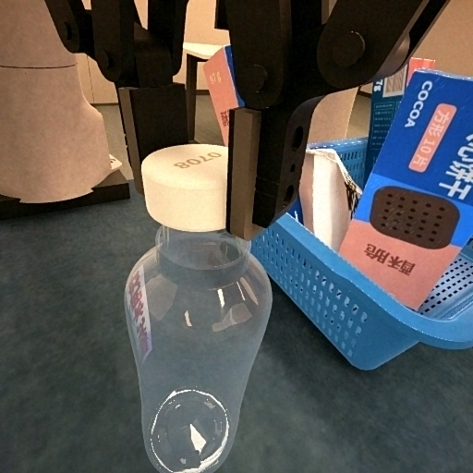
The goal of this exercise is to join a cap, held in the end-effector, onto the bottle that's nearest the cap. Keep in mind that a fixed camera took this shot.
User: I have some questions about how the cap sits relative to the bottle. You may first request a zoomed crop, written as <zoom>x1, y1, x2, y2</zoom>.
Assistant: <zoom>90, 150, 290, 350</zoom>
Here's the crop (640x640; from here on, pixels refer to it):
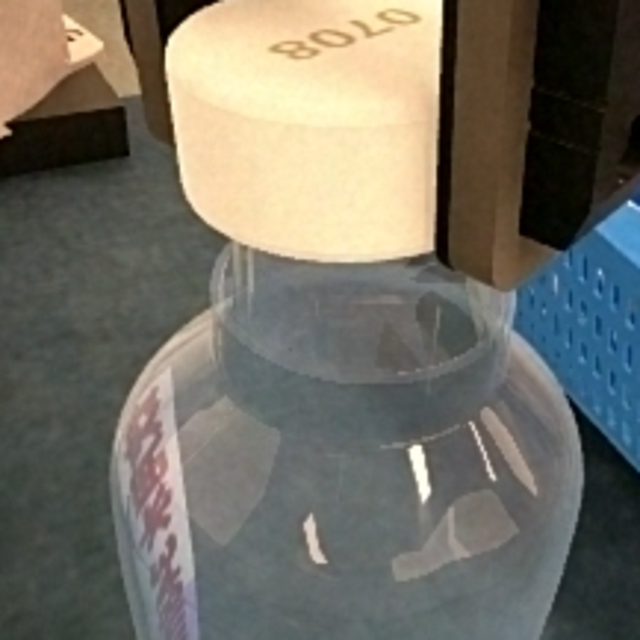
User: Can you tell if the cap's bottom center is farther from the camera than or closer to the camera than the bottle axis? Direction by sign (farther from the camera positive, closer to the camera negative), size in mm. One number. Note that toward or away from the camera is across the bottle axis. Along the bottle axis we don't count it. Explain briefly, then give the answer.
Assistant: Bottom at [354, 179], bottle at [371, 223]
Gap along the axis ≈ 2.7 mm
Pushed straight on, it lands at [352, 199]
Its miss has a component of 22.2 px farther from the camera
Scale that way ≈ 4.93 px/mm
Offset = 22.2 / 4.93 = 4.5 mm
Answer: +4.5
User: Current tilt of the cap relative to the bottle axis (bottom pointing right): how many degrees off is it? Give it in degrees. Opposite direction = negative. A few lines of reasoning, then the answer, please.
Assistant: Bottom at [354, 179]
10 mm back along its center line: [351, 93]
If it were straight, that would be at [358, 95]
The difference has a component of 7.7 px left
At about 9.74 px/mm, that's 7.7 / 9.74 = 0.8 mm
Its top leans asin(0.8 / 10) = 5° that way, so its bottom points right
Answer: +5
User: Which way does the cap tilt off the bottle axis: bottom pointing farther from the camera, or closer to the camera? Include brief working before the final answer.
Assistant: If it were straight, the cap would be seen about 59° from end-on
It's seen about 62° from end-on
Its top leans 62 - 59 = 3° farther from the camera, so its bottom points closer to the camera
Answer: closer
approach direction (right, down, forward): [-0.12, 0.80, 0.58]
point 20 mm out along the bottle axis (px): [384, 48]
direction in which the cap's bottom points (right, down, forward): [-0.04, 0.83, 0.56]
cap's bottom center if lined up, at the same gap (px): [372, 202]
